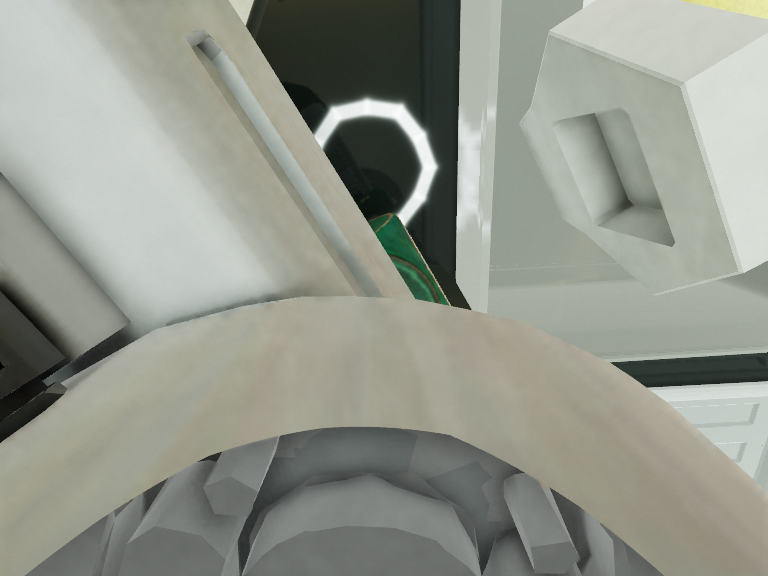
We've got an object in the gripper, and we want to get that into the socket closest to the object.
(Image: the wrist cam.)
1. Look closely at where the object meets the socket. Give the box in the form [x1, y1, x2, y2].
[330, 0, 740, 410]
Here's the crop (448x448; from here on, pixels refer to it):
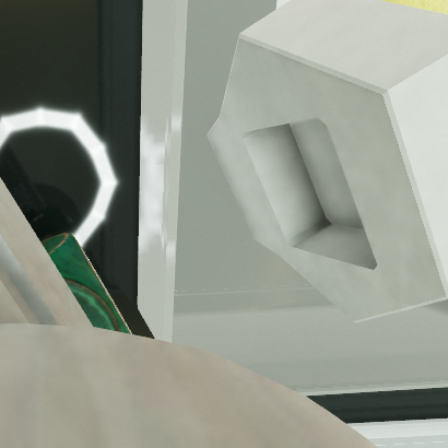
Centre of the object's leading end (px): [106, 289]
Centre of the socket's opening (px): [302, 194]
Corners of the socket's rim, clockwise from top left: [240, 133], [323, 115], [380, 272], [288, 246]
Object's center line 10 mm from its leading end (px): [82, 303]
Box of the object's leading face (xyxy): [72, 231, 140, 347]
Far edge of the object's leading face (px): [107, 290]
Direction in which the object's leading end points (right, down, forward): [0.85, -0.50, -0.13]
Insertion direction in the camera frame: [0.85, -0.50, -0.13]
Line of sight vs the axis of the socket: 65.0°
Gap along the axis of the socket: 77.0 mm
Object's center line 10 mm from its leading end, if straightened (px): [82, 303]
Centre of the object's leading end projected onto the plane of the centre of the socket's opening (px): [300, 175]

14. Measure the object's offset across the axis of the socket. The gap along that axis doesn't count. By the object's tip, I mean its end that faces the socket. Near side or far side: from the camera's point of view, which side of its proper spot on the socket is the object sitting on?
Near side

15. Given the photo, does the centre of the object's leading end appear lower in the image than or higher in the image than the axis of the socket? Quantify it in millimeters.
6.3 mm higher

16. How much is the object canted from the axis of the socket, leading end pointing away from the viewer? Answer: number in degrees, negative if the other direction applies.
-0.4
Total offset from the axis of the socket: 8.7 mm
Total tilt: 0.4°
